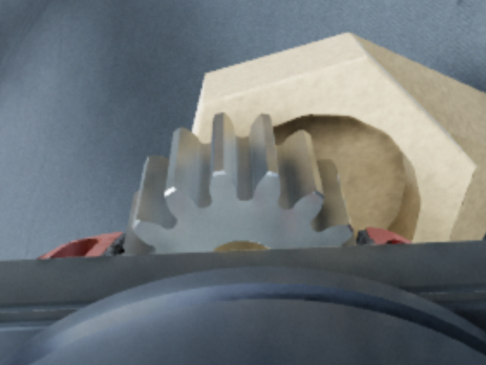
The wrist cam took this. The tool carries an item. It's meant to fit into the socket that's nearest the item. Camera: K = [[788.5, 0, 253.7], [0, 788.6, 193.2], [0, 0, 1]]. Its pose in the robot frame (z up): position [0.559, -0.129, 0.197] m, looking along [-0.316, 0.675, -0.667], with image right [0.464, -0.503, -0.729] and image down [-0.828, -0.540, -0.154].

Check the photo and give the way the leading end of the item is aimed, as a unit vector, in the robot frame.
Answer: [0.10, 0.87, -0.49]
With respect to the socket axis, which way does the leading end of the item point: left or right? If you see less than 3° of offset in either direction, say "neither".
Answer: neither
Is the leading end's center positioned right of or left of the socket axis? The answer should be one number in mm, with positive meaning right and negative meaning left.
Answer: -16.6
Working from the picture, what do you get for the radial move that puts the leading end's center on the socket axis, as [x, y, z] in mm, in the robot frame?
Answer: [4.3, -9.4, -14.8]
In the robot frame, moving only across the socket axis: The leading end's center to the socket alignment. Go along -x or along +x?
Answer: +x
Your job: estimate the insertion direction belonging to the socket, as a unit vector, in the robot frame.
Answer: [0.00, 0.84, -0.54]
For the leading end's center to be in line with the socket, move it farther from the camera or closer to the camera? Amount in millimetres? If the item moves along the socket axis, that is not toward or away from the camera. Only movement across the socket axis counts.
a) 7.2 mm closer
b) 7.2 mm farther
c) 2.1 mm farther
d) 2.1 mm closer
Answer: b
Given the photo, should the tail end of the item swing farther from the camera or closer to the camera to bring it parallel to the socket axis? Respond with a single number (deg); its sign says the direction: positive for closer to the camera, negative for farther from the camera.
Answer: 7
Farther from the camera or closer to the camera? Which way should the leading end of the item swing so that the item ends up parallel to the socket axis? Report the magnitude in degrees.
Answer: farther, 7°
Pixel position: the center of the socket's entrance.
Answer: x=320, y=210
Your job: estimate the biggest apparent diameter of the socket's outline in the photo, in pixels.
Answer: 201 px
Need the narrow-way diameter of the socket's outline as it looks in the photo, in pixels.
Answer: 183 px
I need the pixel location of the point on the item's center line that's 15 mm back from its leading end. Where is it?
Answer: x=240, y=247
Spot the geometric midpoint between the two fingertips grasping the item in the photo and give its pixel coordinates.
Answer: x=243, y=237
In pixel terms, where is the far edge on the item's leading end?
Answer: x=256, y=291
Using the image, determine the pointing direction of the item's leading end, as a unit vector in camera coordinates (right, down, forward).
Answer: [-0.03, -0.48, 0.88]
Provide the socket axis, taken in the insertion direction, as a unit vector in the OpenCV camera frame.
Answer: [-0.03, -0.37, 0.93]
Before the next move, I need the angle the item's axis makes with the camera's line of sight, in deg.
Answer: 30°
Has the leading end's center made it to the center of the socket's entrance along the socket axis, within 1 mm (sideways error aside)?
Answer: no
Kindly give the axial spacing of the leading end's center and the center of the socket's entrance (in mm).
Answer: 7.9 mm
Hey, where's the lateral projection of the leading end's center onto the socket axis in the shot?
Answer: x=324, y=225
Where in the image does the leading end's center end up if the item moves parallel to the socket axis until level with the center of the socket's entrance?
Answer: x=238, y=193
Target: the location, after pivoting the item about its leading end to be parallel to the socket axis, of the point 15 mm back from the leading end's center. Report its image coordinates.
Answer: x=240, y=239
